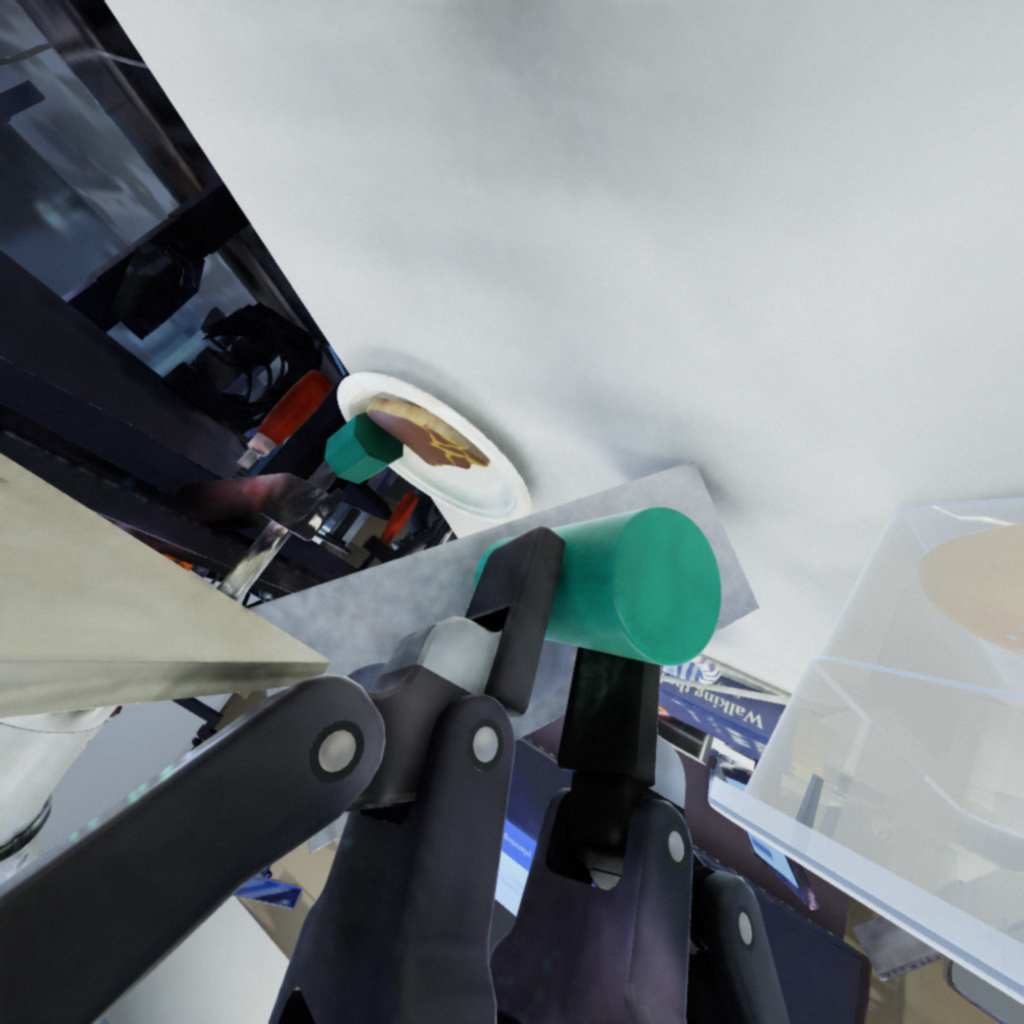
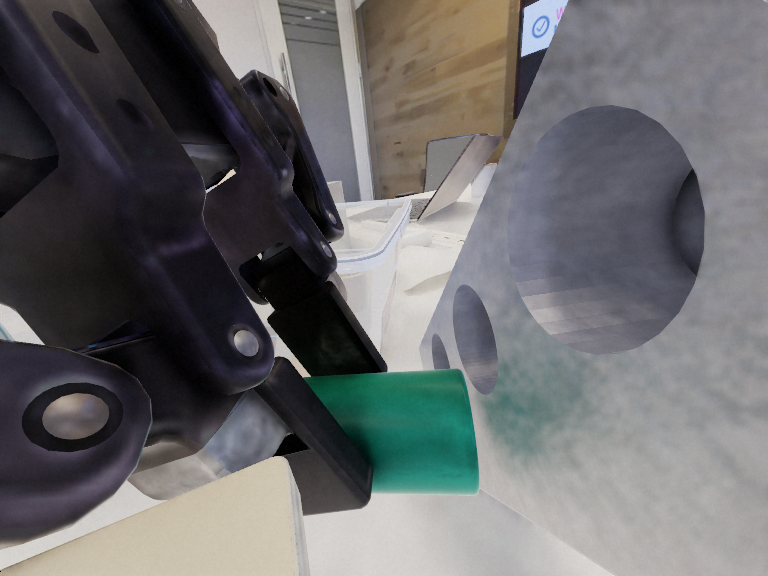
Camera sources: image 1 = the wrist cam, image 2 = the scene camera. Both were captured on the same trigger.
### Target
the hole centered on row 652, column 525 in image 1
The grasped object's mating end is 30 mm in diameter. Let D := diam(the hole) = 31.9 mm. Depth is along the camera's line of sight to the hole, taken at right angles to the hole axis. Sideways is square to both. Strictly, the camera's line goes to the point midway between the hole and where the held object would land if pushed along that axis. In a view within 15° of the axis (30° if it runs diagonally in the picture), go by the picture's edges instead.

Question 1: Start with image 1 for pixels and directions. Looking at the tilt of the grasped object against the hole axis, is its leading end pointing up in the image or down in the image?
Up

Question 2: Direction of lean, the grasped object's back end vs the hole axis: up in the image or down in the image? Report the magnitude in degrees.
1.9° down

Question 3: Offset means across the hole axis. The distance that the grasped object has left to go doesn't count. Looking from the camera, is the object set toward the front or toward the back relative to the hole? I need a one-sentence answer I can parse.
It is set toward the front.

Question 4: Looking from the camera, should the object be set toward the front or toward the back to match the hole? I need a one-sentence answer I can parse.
It should be set toward the back.

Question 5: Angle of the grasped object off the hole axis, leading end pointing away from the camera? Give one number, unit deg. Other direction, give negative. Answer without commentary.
-12.9

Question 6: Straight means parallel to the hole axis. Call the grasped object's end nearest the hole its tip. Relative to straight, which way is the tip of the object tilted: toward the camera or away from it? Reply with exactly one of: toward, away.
toward

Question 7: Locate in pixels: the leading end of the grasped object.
[515, 583]

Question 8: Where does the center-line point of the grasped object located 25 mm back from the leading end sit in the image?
[561, 583]

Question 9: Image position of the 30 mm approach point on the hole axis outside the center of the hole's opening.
[562, 666]

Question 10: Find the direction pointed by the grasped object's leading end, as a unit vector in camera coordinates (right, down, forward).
[-0.48, 0.16, 0.86]

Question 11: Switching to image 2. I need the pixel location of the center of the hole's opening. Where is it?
[471, 338]

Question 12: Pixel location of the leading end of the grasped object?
[469, 426]

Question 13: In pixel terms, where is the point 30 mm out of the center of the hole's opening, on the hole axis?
[369, 353]

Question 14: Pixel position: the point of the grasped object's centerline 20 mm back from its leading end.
[394, 427]

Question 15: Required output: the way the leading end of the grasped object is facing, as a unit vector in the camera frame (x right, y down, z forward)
[0.98, -0.10, -0.16]

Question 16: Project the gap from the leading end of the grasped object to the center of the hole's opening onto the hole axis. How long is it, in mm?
6.5 mm

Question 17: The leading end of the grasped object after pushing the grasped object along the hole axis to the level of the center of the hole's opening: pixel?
[492, 422]

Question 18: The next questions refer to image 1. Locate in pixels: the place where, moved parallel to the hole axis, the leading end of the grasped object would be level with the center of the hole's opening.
[510, 584]
